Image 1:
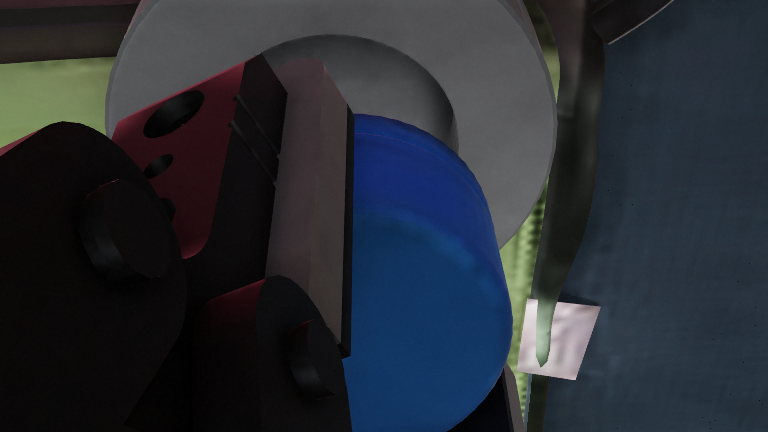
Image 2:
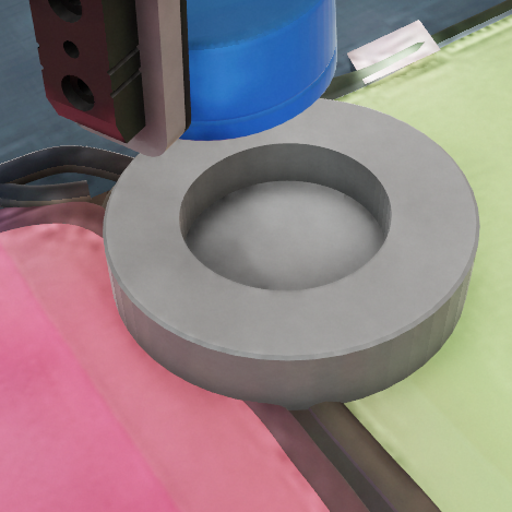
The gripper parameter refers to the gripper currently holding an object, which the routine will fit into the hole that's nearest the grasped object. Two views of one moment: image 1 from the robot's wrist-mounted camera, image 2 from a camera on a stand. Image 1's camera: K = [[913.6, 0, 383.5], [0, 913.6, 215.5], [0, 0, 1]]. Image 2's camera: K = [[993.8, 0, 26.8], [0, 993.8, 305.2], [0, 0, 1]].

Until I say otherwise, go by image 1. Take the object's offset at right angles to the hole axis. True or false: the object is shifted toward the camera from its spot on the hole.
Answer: True
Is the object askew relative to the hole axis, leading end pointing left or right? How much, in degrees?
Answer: 3 deg left
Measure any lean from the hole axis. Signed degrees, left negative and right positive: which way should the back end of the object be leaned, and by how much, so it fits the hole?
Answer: -3°
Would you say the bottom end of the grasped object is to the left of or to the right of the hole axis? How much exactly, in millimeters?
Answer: 0 mm
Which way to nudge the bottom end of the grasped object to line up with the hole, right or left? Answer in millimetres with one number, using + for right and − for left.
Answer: 0
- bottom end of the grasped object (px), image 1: [333, 246]
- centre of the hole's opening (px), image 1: [333, 150]
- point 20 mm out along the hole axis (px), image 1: [330, 222]
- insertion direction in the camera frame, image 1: [-0.02, -0.61, 0.79]
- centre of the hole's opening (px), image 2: [282, 212]
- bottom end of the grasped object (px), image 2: [218, 73]
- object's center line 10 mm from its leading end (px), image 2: [214, 24]
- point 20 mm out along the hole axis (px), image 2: [283, 140]
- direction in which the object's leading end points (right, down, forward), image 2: [0.22, 0.67, 0.71]
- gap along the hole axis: 41 mm
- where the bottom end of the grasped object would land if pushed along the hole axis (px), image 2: [226, 232]
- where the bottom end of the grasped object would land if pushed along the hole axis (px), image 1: [338, 84]
